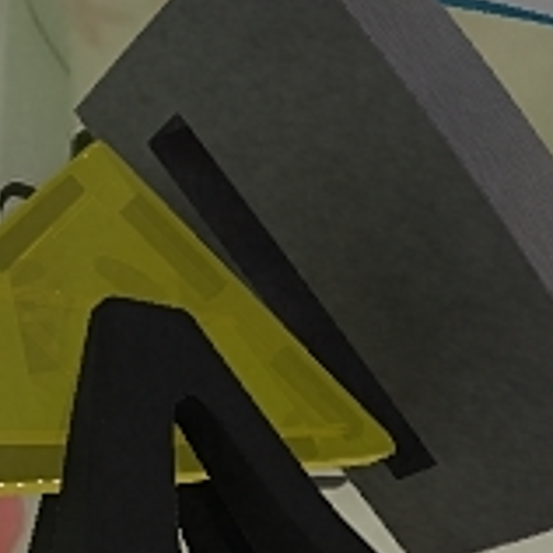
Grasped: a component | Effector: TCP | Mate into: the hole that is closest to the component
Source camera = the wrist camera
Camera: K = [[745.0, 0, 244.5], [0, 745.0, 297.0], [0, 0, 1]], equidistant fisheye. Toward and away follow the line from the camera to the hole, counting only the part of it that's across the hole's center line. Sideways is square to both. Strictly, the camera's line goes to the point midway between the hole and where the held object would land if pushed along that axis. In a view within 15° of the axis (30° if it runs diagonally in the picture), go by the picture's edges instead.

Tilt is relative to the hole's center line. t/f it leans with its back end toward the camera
true

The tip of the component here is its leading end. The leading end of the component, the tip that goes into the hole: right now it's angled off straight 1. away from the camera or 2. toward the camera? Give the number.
1

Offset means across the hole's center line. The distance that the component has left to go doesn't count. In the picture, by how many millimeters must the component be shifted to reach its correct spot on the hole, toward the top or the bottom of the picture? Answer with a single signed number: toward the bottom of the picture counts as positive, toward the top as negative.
+4.6 mm

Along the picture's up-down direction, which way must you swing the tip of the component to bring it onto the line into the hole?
Downward
